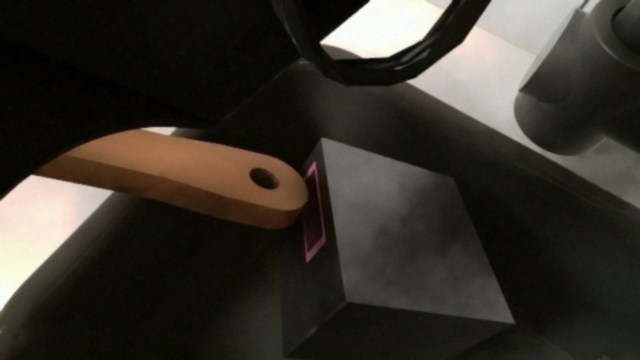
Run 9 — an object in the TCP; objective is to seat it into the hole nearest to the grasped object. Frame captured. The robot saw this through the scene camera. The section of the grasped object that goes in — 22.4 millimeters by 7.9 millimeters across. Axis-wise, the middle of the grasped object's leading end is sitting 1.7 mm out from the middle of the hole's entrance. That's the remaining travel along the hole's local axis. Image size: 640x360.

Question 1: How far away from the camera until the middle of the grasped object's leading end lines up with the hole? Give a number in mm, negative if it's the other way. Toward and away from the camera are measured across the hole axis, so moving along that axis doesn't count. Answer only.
-4
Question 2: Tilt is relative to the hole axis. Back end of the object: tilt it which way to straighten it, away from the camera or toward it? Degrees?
Away from the camera, 4°
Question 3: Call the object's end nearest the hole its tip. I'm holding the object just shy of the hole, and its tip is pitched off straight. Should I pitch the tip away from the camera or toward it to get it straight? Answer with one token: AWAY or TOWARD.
TOWARD
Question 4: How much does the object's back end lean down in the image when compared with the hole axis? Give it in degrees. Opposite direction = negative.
1
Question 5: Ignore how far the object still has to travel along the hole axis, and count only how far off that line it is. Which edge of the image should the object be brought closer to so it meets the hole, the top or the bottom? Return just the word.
bottom
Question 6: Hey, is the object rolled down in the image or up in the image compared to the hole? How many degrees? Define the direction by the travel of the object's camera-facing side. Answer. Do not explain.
8° up
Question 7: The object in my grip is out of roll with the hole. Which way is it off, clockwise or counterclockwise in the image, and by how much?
Counterclockwise, by 8°.
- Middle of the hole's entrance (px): [311, 209]
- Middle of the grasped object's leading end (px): [302, 197]
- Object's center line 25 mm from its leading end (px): [219, 179]
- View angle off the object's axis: 64°
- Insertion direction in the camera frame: [0.89, 0.23, 0.40]
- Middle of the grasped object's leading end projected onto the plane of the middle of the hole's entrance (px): [307, 199]
